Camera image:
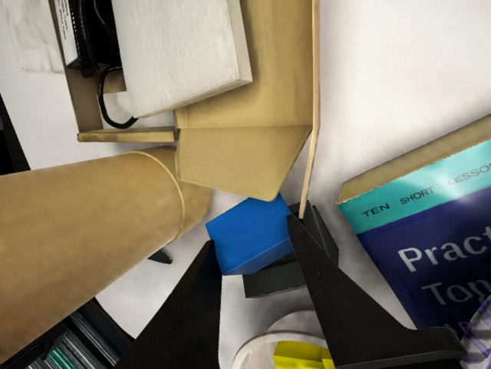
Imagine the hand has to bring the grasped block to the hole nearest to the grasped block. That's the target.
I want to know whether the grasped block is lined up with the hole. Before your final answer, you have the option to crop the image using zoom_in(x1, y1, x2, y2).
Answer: zoom_in(180, 170, 310, 300)
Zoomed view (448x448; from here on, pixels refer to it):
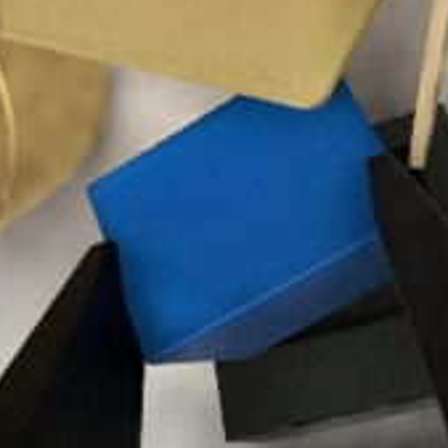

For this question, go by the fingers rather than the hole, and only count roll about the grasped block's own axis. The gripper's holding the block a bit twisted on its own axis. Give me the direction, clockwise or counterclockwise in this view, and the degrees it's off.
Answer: Counterclockwise, 13°

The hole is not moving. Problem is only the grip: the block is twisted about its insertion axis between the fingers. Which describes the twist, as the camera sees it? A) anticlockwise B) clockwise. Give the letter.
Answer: A

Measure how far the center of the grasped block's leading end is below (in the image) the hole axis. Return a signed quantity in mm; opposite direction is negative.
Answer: 2

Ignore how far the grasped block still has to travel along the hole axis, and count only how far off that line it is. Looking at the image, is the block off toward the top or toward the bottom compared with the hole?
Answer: It's off toward the bottom of the image.

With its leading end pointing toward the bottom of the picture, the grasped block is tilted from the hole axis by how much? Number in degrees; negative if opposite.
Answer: -1

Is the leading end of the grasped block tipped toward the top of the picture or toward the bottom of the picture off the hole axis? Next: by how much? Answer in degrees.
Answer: Up, 1°

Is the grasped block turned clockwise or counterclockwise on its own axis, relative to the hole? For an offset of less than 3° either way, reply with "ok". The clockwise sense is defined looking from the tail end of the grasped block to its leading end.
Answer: Counterclockwise
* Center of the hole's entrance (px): [341, 244]
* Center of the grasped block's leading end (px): [292, 233]
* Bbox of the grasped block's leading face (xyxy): [182, 115, 420, 360]
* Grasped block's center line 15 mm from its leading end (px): [266, 216]
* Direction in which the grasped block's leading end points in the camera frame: [0.38, 0.39, 0.84]
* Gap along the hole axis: 24 mm
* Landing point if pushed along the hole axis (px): [331, 256]
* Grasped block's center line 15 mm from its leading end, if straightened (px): [263, 215]
